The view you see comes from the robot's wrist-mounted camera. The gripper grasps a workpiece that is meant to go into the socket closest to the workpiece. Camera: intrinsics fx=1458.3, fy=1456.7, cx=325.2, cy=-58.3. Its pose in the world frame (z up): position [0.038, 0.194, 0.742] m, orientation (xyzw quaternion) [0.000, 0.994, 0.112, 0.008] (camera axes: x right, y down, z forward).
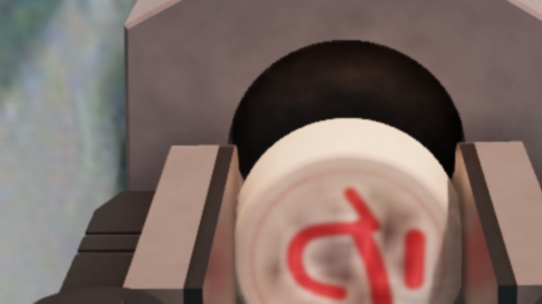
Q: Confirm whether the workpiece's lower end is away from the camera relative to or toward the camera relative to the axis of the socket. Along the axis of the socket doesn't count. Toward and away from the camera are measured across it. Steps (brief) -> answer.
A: Leading end at x=347, y=220, socket at x=346, y=154
Gap along the axis ≈ 1.5 mm
Pushed straight in, it lands at x=347, y=215
Its miss has a component of 61.2 px away from the camera
Scale that way ≈ 8.48 px/mm
Offset = 61.2 / 8.48 = 7.2 mm
So: Away
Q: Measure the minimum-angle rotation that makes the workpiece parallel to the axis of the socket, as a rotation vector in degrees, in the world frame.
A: [0, 0, 0]
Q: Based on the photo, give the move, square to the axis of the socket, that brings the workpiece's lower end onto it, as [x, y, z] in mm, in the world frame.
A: [0.1, -7.2, 0.0]
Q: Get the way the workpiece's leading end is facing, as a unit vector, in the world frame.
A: [0.01, 0.00, -1.00]
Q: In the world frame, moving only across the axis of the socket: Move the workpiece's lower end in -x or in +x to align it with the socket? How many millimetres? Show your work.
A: Move right ≈ -0.2 mm, along [-1.00, 0.00, 0.00]
Move away from the camera ≈ -7.2 mm, along [0.00, 1.00, 0.00]
x: -0.2 × -1.0 + -7.2 × 0.0 = 0.2 mm
So: +x, 0.2 mm
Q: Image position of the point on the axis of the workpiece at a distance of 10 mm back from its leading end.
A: x=348, y=260
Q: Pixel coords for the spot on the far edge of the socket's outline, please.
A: x=345, y=264
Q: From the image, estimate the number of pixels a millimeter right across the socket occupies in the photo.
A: 9.1
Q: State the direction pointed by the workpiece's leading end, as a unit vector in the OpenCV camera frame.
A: [0.01, -0.23, 0.97]
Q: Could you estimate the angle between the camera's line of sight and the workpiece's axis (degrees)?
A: 24°
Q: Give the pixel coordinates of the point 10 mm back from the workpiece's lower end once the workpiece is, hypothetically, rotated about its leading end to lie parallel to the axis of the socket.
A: x=347, y=260
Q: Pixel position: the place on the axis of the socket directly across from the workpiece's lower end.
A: x=346, y=159
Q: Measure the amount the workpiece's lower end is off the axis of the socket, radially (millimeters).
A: 7.2 mm
